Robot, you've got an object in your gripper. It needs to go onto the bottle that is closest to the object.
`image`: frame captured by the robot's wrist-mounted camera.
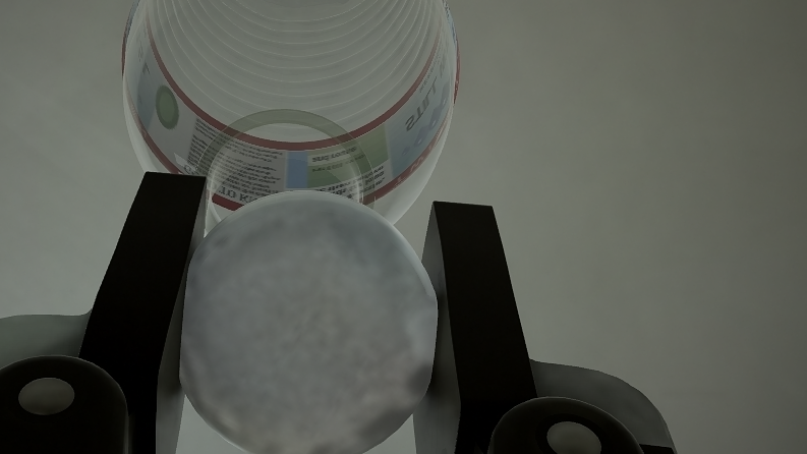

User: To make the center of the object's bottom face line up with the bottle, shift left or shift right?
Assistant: Left

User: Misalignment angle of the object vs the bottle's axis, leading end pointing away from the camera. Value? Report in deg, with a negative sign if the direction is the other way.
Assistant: 24

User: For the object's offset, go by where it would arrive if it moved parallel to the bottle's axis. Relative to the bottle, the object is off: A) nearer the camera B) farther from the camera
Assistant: A

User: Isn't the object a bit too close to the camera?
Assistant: Yes
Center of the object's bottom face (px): (304, 317)
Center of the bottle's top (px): (282, 227)
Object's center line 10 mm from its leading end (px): (306, 335)
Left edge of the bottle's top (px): (204, 224)
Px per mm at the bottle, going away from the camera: 6.0
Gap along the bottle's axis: 3.62 cm
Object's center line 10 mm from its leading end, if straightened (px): (303, 372)
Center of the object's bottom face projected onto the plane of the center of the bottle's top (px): (307, 169)
